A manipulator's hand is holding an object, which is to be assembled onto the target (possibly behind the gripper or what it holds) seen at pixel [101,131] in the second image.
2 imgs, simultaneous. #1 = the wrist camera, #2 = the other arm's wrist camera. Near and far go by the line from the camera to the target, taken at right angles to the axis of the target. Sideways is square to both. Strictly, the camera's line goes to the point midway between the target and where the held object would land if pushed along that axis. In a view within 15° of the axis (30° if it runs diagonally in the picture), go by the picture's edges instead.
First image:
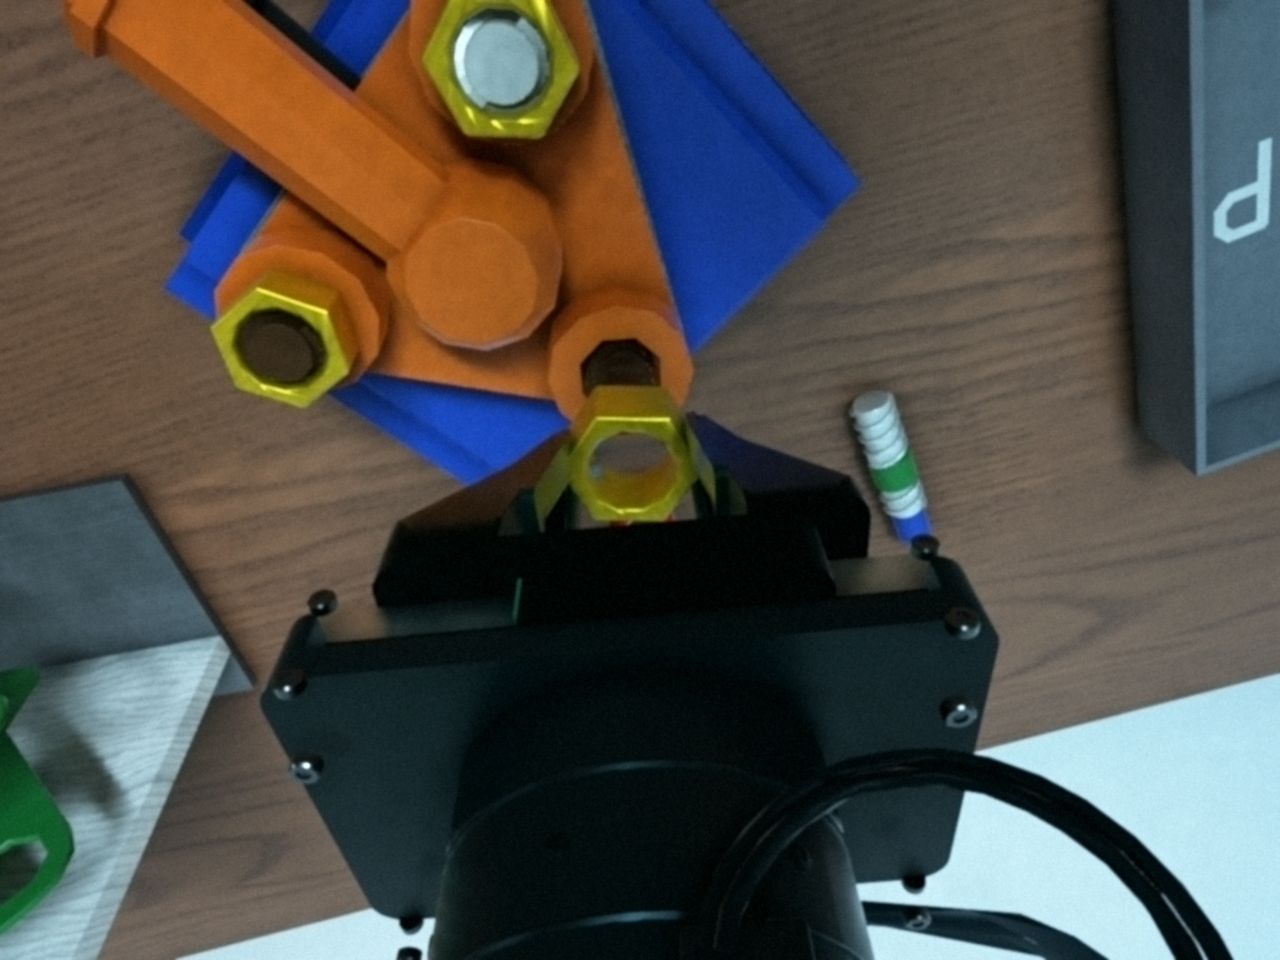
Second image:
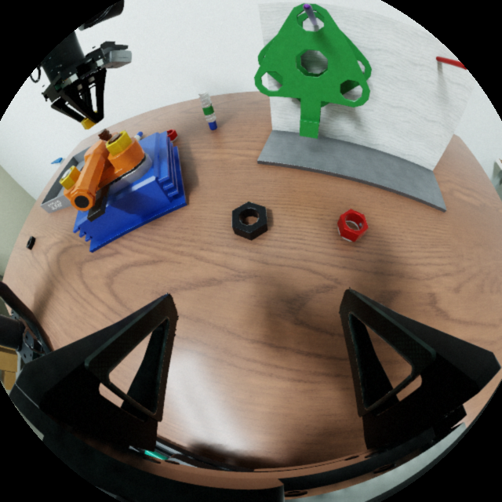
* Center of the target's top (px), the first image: (623, 410)
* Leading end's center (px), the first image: (629, 437)
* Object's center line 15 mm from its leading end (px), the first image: (631, 469)
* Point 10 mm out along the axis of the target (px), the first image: (626, 428)
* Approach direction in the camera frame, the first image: [-0.09, -0.56, 0.82]
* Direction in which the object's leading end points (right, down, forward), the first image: [-0.03, -0.56, 0.83]
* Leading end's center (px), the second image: (94, 123)
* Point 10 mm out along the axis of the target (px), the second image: (98, 126)
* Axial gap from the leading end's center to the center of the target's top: 20.1 mm
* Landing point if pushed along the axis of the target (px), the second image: (100, 132)
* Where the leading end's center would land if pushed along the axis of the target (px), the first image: (623, 399)
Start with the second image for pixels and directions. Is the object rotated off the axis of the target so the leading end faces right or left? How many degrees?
Left, 1°
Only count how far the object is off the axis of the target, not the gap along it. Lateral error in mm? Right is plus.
-3.1 mm
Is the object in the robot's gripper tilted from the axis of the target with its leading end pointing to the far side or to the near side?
Far side
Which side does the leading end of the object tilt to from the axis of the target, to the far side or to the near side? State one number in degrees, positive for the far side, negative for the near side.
4
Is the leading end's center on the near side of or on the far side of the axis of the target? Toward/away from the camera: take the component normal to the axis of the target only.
Near side
